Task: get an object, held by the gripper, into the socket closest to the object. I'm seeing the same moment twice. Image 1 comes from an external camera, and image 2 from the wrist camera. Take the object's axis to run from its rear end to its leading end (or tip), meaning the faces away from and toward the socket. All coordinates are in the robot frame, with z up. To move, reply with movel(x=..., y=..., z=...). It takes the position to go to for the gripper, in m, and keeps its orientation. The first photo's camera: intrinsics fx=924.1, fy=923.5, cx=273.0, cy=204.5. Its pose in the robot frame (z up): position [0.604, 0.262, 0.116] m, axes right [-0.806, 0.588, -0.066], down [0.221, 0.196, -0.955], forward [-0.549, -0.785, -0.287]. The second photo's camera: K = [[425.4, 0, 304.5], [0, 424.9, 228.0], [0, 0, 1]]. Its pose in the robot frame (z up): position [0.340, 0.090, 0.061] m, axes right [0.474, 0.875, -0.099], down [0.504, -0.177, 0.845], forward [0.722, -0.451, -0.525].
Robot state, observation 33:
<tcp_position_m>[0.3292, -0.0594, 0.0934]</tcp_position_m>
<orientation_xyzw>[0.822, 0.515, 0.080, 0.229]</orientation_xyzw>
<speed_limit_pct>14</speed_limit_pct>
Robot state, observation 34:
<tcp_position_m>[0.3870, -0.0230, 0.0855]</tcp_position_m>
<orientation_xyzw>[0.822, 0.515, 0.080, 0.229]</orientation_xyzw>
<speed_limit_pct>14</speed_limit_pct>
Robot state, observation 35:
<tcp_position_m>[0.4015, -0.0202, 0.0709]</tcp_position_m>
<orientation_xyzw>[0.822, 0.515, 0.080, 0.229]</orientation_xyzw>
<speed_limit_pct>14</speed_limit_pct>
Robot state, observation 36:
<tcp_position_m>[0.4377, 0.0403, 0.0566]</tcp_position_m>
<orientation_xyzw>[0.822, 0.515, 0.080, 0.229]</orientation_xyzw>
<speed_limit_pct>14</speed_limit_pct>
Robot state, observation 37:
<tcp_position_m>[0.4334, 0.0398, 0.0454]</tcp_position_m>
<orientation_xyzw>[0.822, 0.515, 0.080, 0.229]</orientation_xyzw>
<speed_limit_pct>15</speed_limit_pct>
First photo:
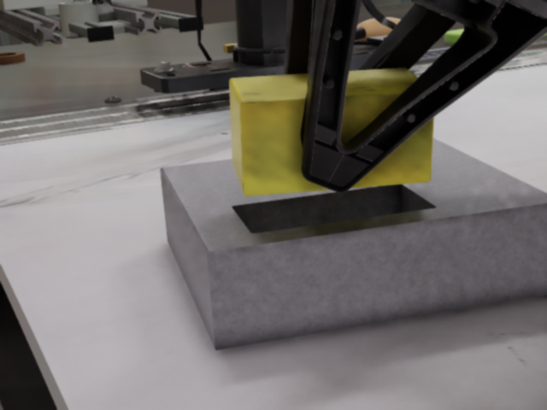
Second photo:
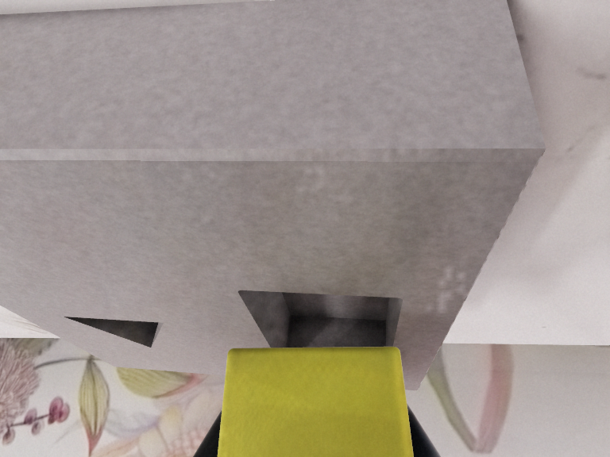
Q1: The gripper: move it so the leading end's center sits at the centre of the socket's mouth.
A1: movel(x=0.4346, y=0.0419, z=0.0351)
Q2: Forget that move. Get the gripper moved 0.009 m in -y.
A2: movel(x=0.4334, y=0.0308, z=0.0454)
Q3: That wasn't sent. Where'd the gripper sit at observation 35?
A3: [0.4015, -0.0202, 0.0709]
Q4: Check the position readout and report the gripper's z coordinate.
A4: 0.0454
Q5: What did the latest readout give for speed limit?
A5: 15%
